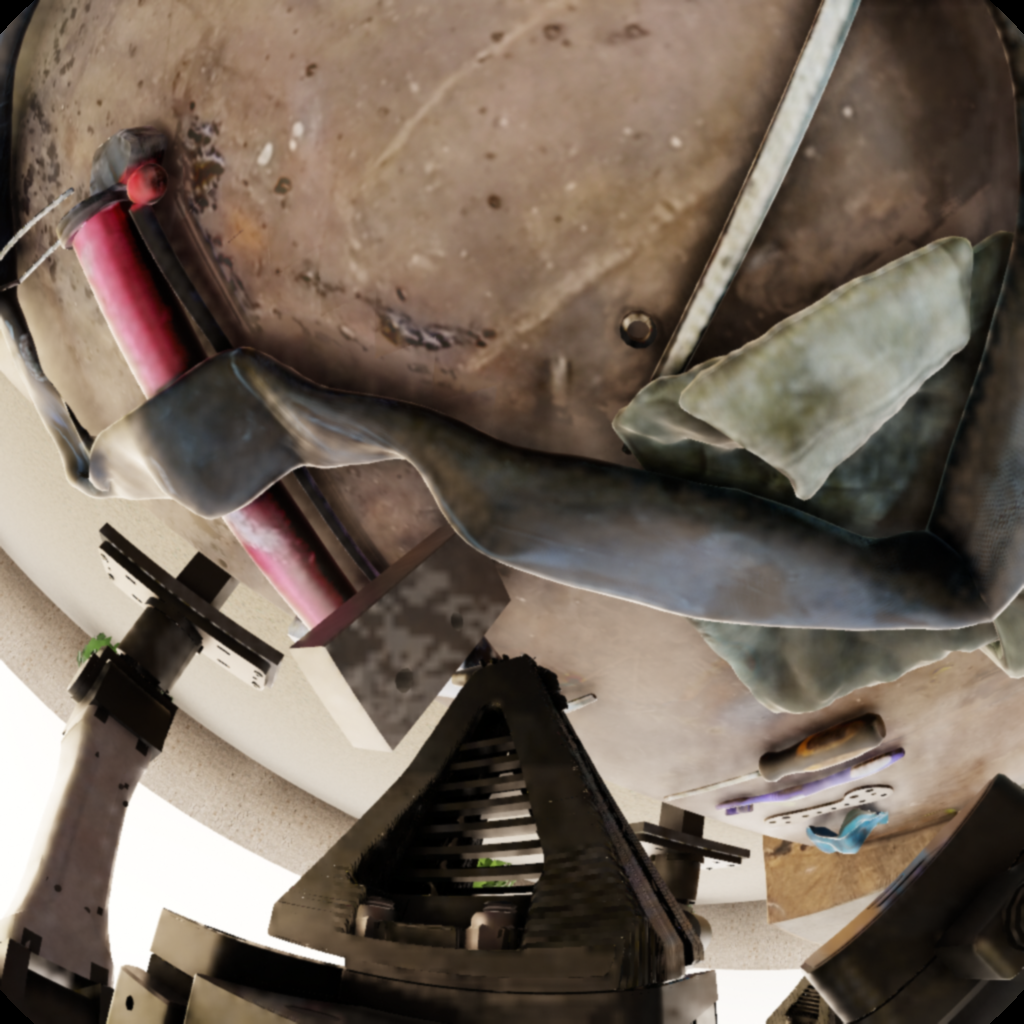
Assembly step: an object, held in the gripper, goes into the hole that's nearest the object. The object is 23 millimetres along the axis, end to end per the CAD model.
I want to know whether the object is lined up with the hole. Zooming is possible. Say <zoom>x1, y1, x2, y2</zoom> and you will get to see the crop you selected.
<zoom>360, 600, 500, 740</zoom>
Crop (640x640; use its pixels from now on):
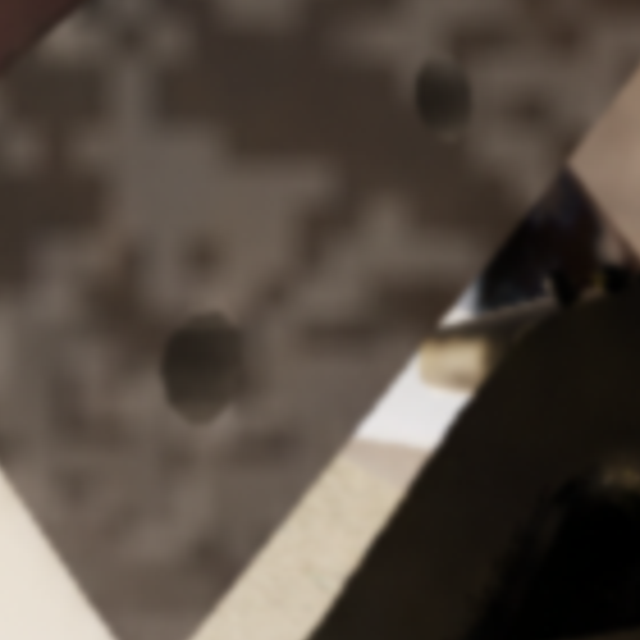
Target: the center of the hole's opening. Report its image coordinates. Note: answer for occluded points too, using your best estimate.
(204, 366)
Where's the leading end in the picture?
(434, 359)
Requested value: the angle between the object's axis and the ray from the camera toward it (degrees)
50 degrees
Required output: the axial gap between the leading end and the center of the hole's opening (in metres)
0.0229 m
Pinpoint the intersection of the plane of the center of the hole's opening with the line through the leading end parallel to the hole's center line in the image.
(166, 367)
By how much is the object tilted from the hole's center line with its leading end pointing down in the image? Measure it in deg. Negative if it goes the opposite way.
1
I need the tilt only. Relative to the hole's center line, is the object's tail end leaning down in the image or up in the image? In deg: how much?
up, 1 degree
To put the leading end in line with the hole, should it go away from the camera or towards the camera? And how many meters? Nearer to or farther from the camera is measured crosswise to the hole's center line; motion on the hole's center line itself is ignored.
away, 0.0035 m
